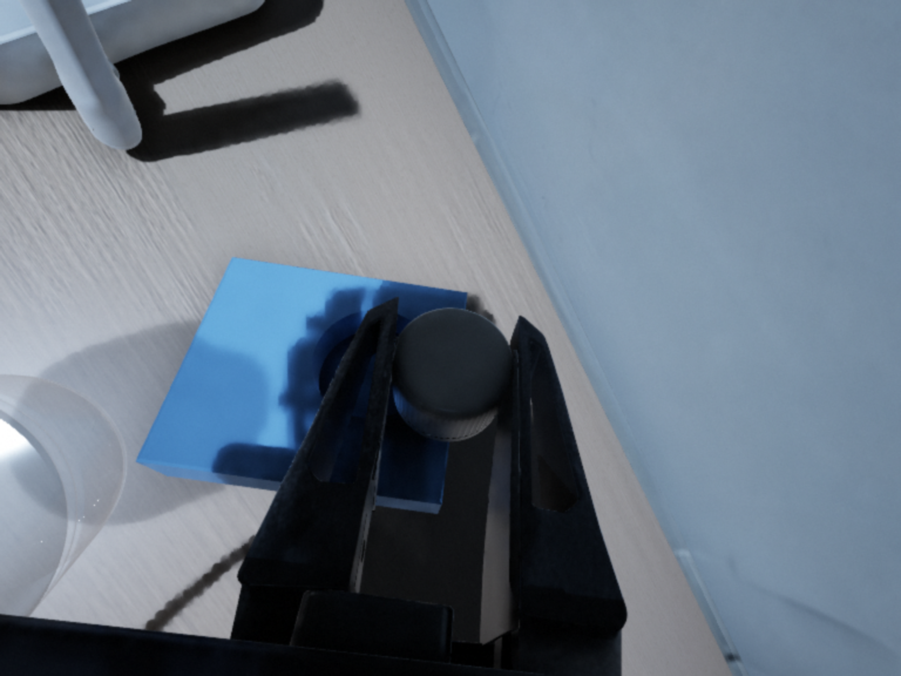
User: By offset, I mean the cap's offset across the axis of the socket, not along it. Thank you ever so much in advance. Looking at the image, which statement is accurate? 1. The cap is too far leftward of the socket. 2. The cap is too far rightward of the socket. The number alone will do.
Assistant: 2
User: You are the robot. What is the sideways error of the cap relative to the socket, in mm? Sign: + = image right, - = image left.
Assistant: +20.9 mm
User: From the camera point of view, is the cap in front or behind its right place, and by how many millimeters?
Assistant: In front, 9.1 mm
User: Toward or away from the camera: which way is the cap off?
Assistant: Toward the camera
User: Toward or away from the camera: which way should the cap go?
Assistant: Away from the camera
